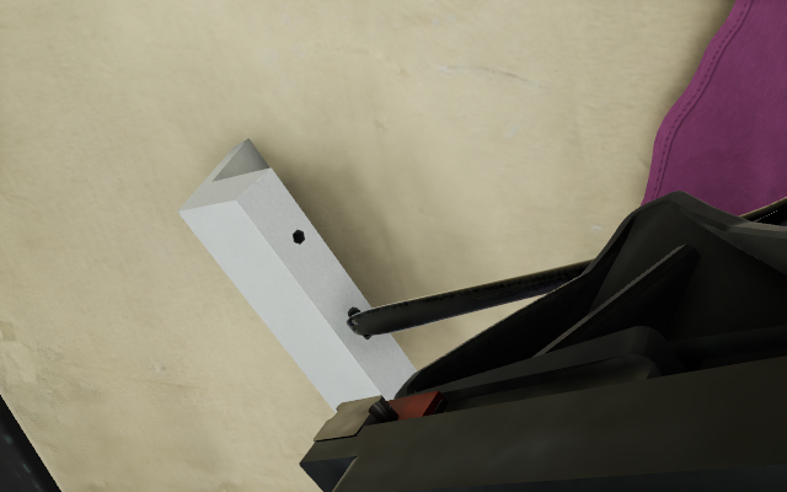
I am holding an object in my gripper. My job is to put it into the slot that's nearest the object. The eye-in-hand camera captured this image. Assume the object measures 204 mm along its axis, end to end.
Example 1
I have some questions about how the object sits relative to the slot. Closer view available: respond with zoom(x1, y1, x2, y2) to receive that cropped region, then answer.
zoom(260, 220, 430, 390)
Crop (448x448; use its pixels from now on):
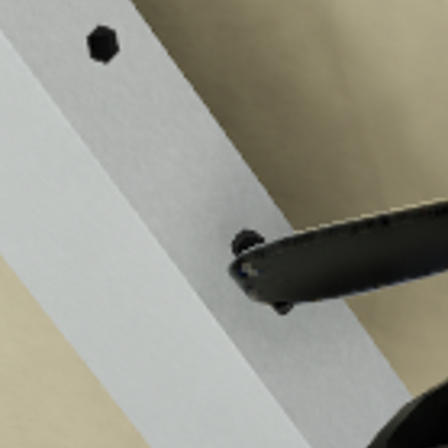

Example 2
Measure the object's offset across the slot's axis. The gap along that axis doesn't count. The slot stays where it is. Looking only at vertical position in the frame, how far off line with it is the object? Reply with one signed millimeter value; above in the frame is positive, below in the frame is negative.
-1.7 mm
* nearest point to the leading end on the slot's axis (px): (288, 270)

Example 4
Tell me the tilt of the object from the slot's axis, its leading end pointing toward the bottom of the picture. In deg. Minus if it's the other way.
+9

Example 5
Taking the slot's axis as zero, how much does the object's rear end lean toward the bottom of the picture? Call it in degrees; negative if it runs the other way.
-9
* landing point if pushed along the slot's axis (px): (215, 282)
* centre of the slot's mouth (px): (266, 269)
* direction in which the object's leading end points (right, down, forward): [-0.59, 0.21, 0.78]
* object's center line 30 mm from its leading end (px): (395, 243)
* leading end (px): (236, 283)
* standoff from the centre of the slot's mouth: 4.3 mm

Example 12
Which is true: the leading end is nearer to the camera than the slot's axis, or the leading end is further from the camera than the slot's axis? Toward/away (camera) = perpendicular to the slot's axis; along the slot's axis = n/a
nearer
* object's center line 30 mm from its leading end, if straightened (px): (402, 291)
